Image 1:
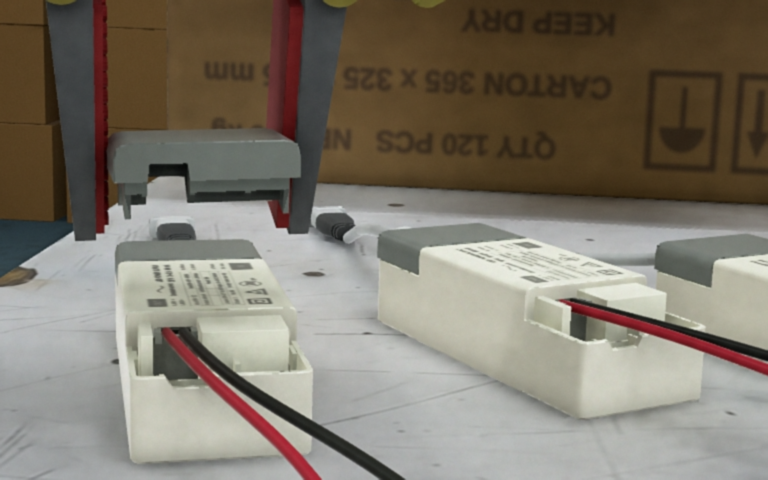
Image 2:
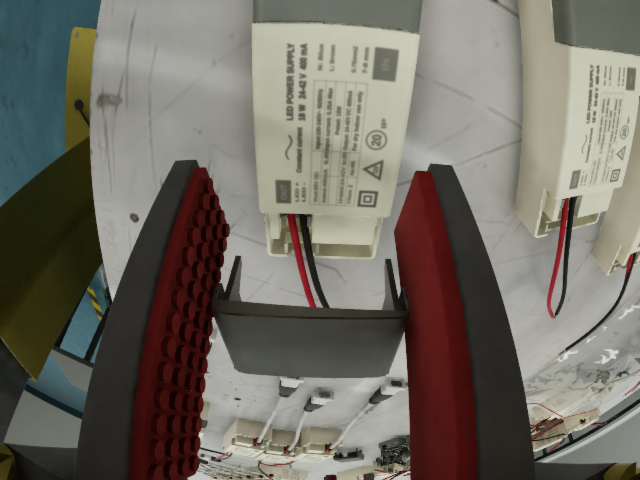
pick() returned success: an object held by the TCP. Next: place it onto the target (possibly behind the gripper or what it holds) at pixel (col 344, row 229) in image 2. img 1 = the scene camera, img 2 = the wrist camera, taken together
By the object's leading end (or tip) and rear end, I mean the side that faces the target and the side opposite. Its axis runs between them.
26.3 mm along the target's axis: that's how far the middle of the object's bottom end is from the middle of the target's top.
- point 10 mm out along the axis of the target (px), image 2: (346, 249)
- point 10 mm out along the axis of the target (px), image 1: (243, 280)
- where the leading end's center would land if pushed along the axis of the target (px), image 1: (201, 324)
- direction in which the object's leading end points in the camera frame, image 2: [0.02, -0.61, 0.79]
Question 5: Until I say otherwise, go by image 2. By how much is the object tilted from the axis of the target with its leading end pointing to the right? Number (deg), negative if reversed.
+1
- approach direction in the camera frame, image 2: [0.00, -0.63, 0.78]
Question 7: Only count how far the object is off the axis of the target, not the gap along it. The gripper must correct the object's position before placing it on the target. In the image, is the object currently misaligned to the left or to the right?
To the left
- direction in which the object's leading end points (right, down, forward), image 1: [-0.01, 0.98, 0.19]
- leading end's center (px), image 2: (312, 290)
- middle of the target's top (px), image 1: (242, 323)
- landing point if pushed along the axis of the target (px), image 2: (314, 227)
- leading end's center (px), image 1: (201, 211)
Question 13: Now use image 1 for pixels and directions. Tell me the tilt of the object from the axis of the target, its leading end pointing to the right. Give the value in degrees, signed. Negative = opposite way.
+1
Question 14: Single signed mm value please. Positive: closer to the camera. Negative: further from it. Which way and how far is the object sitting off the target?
0.8
